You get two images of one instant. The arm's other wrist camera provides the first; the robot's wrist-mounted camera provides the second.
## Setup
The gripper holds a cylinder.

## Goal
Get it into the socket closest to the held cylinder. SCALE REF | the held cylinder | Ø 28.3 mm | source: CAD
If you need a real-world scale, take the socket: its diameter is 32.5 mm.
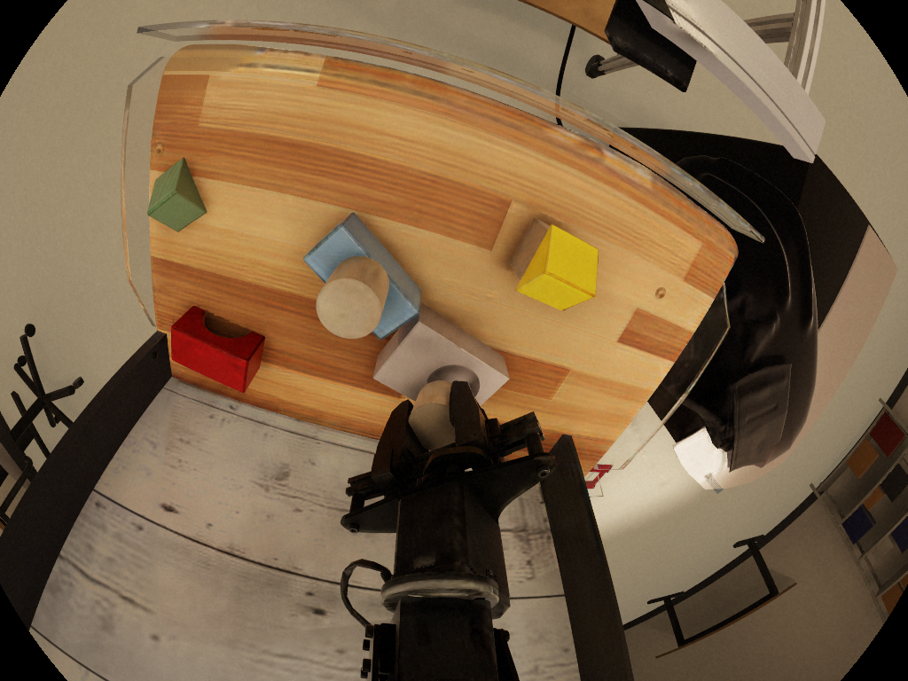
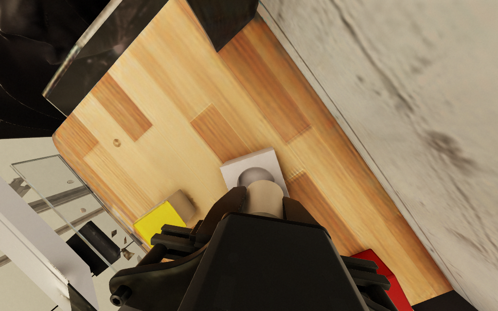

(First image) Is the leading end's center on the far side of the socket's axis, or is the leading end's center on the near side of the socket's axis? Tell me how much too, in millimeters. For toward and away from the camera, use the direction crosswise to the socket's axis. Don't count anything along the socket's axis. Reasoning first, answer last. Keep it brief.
The first image: leading end at (441, 402), socket at (452, 386)
The second image: leading end at (264, 194), socket at (256, 185)
Let g be the gap along the axis, d the offset away from the first image's camera, and s the offset to the right in the first image
s ≈ -6.9 mm
In the first image it looks 8.9 mm out along the axis: 0.64 g + 0.77 d + 0.02 s = 8.9
In the second image it looks 5.8 mm out along the axis: 0.37 g - 0.84 d - 0.4 s = 5.8
Solving: g = 12.1 mm, d = 1.7 mm
=> Far side, 1.7 mm
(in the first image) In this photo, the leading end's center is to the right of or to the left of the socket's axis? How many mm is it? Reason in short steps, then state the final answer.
Leading end at (441, 402), socket at (452, 386)
Gap along the axis ≈ 12.0 mm
Pushed straight in, it lands at (441, 389)
Its miss has a component of 11.6 px left
Scale that way ≈ 1.67 px/mm
Offset = 11.6 / 1.67 = 6.9 mm
=> Left, 6.9 mm
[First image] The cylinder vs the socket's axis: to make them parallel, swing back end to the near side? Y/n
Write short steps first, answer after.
If it were straight, the cylinder would be seen about 42° from end-on
It's seen about 26° from end-on
Its back end leans 42 - 26 = 16° to the near side, so its leading end points to the far side
=> No
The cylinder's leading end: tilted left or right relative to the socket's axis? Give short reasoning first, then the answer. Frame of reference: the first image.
Leading end at (441, 402)
20 mm back along its center line: (437, 419)
If it were straight, that would be at (442, 427)
The difference has a component of 4.3 px left
At about 1.89 px/mm, that's 4.3 / 1.89 = 2.3 mm
Its back end leans asin(2.3 / 20) = 7° that way, so its leading end points right
=> Right
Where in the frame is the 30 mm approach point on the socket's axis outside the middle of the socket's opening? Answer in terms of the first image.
(455, 422)
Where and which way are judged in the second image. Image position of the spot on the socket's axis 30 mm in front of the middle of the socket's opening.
(254, 203)
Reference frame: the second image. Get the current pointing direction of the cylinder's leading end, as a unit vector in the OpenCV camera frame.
[0.14, -0.47, 0.87]
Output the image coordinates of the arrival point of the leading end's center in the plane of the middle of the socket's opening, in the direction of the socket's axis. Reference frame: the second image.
(264, 188)
